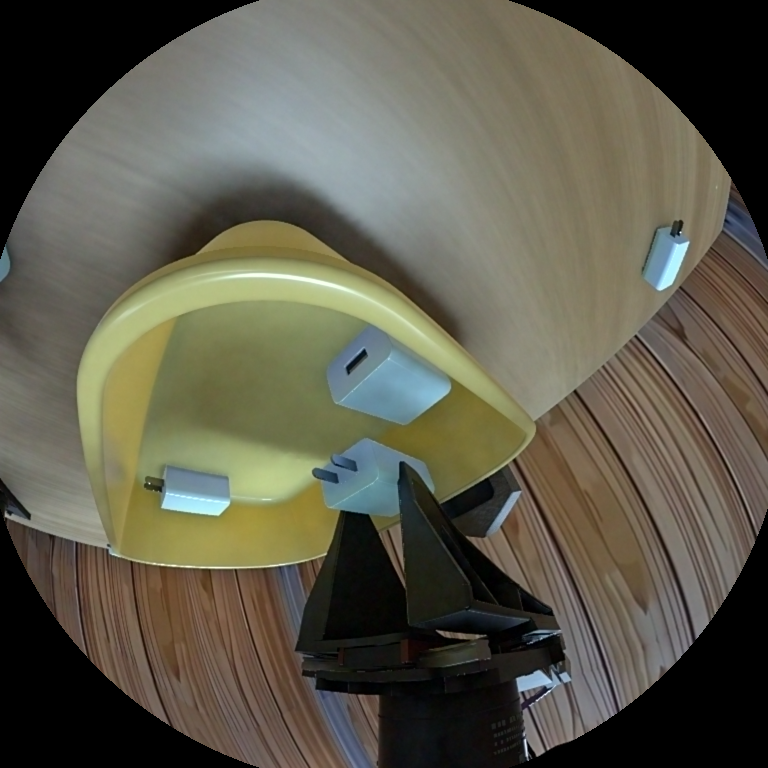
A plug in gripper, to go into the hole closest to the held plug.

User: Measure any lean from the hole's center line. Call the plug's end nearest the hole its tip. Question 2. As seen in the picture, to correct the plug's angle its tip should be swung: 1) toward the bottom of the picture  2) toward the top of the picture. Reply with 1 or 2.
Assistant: 2
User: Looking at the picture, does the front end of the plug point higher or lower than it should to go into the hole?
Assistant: lower
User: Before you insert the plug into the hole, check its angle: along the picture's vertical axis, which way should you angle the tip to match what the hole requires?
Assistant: Up
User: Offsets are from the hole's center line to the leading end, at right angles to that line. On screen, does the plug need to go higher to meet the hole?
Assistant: No
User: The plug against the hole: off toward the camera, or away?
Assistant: away
